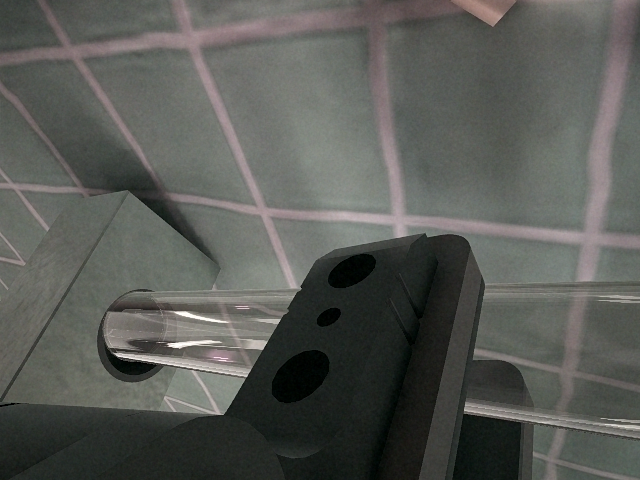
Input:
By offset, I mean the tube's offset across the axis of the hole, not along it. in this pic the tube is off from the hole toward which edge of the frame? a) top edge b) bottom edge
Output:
a
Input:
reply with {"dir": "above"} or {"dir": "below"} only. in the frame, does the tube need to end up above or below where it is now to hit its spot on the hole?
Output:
{"dir": "below"}
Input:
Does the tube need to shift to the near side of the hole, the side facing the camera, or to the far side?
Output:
far
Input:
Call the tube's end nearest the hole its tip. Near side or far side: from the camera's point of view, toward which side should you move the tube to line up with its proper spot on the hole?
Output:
Far side
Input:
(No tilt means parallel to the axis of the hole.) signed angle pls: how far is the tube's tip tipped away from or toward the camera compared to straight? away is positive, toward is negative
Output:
+7°
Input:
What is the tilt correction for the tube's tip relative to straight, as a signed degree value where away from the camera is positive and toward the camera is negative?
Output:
-7°
